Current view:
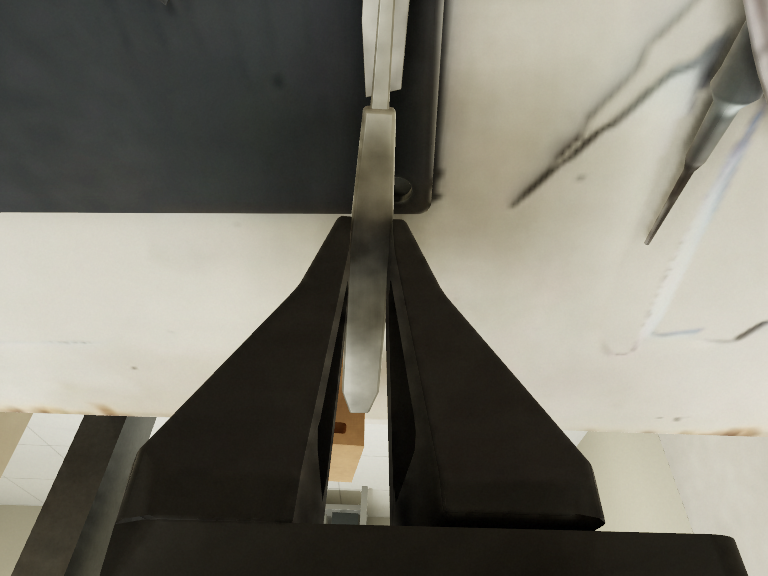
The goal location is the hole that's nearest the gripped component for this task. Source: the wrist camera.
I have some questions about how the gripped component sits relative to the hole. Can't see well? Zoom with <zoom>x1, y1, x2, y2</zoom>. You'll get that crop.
<zoom>270, 310, 440, 480</zoom>
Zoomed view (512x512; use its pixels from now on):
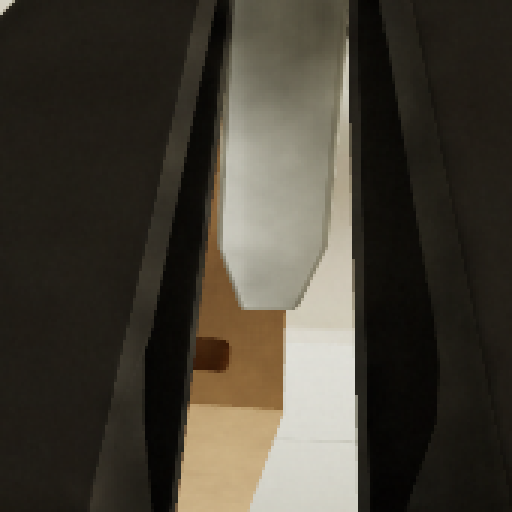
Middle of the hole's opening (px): (176, 352)
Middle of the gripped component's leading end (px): (268, 301)
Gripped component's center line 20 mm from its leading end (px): (276, 177)
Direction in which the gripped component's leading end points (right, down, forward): [-0.07, 0.79, 0.61]
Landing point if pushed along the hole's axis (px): (250, 364)
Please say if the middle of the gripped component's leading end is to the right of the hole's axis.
Yes
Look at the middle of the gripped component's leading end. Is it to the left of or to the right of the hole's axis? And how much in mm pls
8.8 mm right
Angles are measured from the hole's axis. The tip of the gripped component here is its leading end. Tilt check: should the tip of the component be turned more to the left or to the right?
left
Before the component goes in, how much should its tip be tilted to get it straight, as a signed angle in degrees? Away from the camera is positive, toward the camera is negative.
+10.1°
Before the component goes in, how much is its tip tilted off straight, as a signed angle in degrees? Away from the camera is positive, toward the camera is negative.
-10.1°
